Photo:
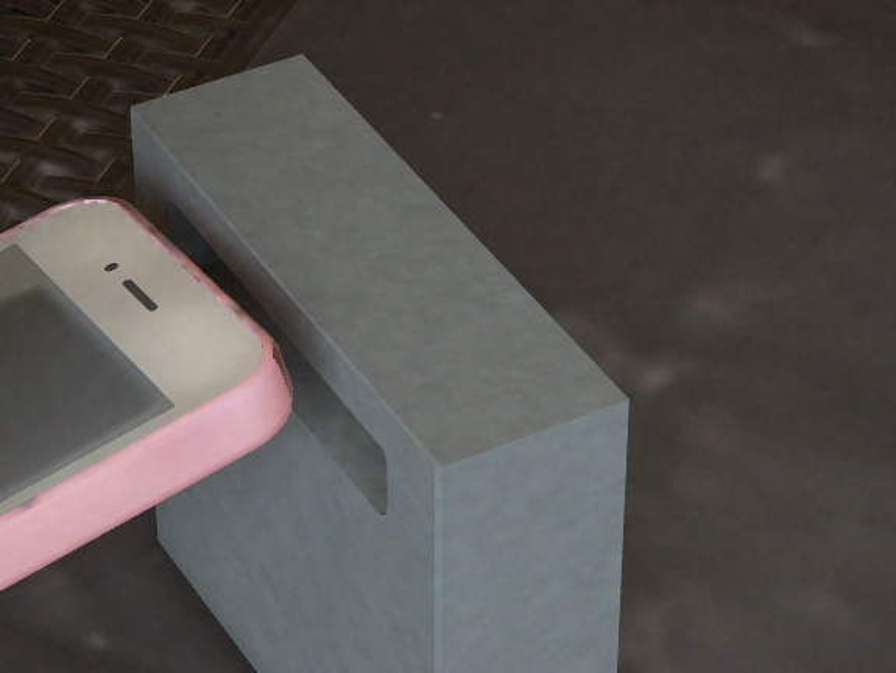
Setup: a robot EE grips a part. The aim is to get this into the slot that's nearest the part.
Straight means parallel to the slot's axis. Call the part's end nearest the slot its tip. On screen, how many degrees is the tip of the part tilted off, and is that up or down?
10°, up
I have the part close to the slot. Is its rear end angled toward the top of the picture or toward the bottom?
Bottom
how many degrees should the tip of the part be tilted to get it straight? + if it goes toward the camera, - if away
-7°
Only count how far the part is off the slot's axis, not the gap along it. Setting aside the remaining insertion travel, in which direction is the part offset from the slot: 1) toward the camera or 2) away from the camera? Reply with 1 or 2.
1
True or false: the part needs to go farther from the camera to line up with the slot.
True
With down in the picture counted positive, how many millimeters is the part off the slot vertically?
-12.0 mm
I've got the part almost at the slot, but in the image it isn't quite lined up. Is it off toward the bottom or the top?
top
